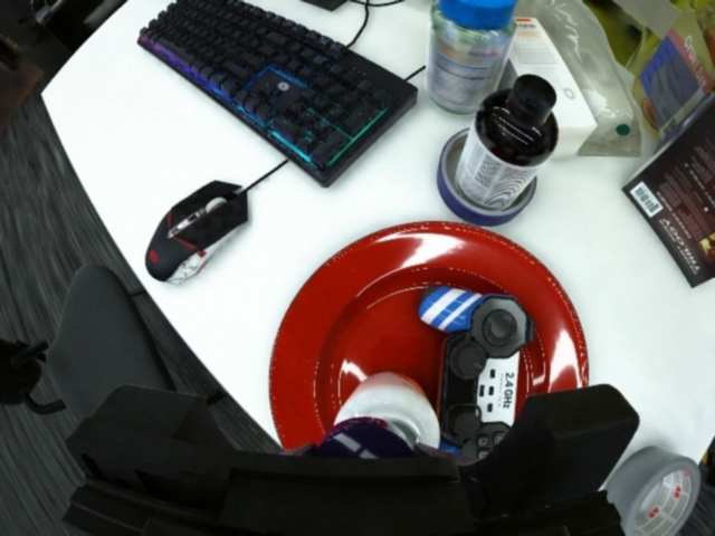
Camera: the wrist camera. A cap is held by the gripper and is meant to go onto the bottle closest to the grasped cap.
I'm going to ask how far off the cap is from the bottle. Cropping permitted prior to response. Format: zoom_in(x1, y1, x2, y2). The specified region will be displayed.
zoom_in(260, 346, 450, 536)
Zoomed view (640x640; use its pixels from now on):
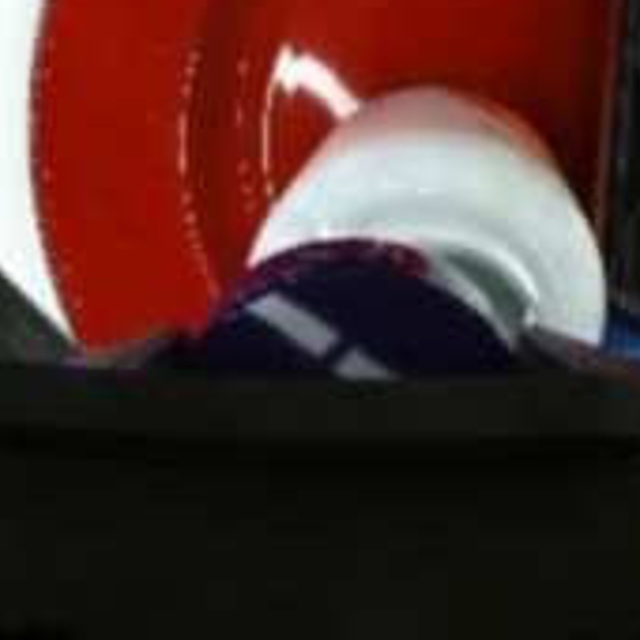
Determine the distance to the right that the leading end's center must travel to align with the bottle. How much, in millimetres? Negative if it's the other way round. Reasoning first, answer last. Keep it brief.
Leading end at [350, 391], bottle at [419, 360]
Gap along the axis ≈ 12.6 mm
Pushed straight on, it lands at [357, 363]
Its miss has a component of 59.9 px to the left
Scale that way ≈ 6.64 px/mm
Offset = 59.9 / 6.64 = 9.0 mm
=> 9.0
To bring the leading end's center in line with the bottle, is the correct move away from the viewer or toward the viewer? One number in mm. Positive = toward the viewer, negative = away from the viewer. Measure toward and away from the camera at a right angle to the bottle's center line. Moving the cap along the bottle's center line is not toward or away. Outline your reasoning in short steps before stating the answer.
Leading end at [350, 391], bottle at [419, 360]
Gap along the axis ≈ 12.6 mm
Pushed straight on, it lands at [357, 363]
Its miss has a component of 12.7 px away from the viewer
Scale that way ≈ 5.97 px/mm
Offset = 12.7 / 5.97 = 2.1 mm
=> 2.1
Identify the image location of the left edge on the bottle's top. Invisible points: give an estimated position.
[290, 338]
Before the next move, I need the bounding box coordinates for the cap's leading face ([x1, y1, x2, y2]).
[184, 237, 516, 531]
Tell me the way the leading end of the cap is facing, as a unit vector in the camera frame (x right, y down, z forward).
[0.02, 0.18, 0.98]
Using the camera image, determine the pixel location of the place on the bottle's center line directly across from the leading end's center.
[416, 389]
